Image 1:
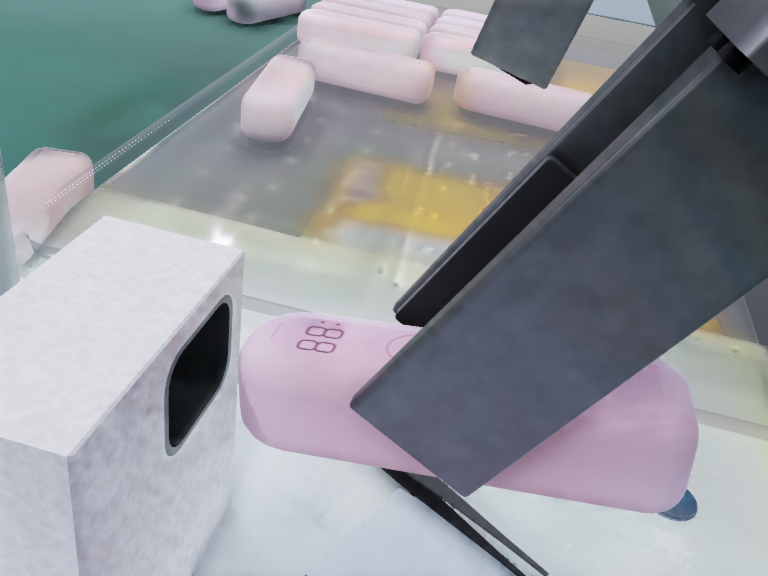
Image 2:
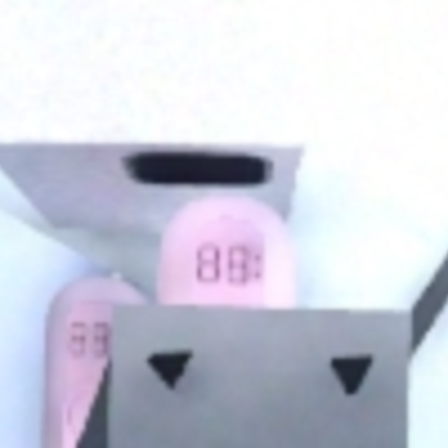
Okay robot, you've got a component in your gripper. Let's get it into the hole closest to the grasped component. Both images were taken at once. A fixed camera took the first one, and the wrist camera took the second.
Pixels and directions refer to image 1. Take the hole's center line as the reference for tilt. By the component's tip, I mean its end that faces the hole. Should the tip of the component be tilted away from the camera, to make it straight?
No
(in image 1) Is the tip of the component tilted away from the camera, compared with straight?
Yes
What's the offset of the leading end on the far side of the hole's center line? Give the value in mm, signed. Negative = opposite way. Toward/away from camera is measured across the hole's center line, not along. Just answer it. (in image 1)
6.5
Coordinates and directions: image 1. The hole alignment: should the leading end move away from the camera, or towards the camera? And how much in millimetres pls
6.5 mm towards
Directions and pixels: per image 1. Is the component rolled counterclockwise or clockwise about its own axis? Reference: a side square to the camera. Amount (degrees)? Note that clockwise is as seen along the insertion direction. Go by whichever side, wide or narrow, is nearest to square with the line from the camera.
34° counterclockwise
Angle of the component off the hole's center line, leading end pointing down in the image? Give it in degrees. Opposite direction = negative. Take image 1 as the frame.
6
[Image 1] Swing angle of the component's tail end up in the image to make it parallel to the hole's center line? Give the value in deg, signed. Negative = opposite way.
-6
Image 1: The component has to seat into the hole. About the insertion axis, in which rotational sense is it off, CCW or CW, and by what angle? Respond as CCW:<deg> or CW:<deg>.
CW:5
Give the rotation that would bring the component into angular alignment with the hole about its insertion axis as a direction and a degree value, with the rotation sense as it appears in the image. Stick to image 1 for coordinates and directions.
anticlockwise 5 deg
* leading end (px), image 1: (245, 370)
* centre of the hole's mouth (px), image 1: (200, 372)
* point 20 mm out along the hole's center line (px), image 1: (286, 396)
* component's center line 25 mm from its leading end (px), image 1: (350, 387)
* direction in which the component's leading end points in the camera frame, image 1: [-0.97, -0.12, 0.19]
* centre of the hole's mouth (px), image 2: (198, 170)
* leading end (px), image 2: (227, 205)
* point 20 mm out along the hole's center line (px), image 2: (195, 254)
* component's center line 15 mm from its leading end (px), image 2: (225, 267)
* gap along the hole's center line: 7.8 mm
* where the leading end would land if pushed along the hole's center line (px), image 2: (228, 173)
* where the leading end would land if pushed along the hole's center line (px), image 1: (213, 362)
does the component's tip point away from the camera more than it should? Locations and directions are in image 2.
yes
